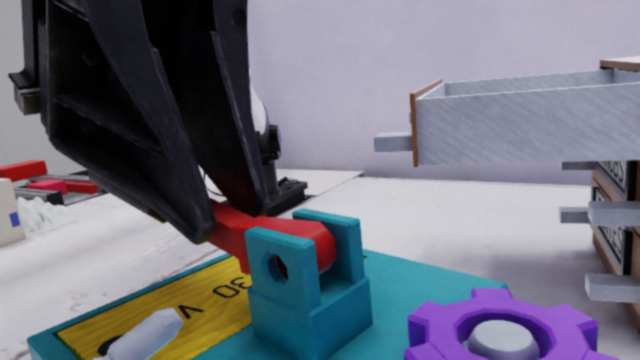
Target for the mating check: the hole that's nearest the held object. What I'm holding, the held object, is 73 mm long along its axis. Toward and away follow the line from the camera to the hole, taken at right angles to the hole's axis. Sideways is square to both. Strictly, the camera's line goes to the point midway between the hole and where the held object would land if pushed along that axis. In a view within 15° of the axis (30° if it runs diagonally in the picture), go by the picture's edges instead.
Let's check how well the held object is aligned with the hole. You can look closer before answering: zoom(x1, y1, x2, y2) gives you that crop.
zoom(60, 130, 290, 360)
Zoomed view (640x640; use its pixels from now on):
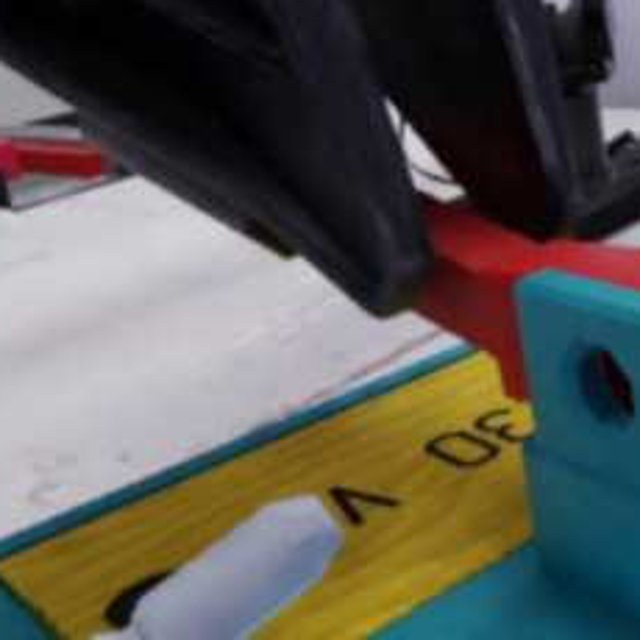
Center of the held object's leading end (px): (328, 513)
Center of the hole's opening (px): (597, 392)
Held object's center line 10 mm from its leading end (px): (235, 585)
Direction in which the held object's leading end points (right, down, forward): [0.73, -0.54, 0.41]
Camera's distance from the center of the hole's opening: 14.7 cm
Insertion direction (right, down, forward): [0.69, -0.24, 0.68]
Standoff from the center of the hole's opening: 33 mm
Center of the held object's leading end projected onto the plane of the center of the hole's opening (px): (592, 384)
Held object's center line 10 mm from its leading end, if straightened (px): (228, 562)
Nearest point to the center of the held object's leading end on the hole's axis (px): (333, 523)
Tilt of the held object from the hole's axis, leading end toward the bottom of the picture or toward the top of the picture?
Up
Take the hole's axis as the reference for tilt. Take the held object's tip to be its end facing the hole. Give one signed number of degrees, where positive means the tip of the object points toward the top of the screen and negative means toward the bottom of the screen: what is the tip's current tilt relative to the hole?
12
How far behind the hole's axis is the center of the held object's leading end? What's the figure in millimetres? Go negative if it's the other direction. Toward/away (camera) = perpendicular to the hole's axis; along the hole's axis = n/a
0
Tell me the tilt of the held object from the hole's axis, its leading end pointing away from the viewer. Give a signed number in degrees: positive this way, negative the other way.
-20
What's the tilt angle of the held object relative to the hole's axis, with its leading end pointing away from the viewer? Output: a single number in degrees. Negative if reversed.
-20
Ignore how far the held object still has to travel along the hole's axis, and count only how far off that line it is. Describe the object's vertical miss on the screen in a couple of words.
Too far up
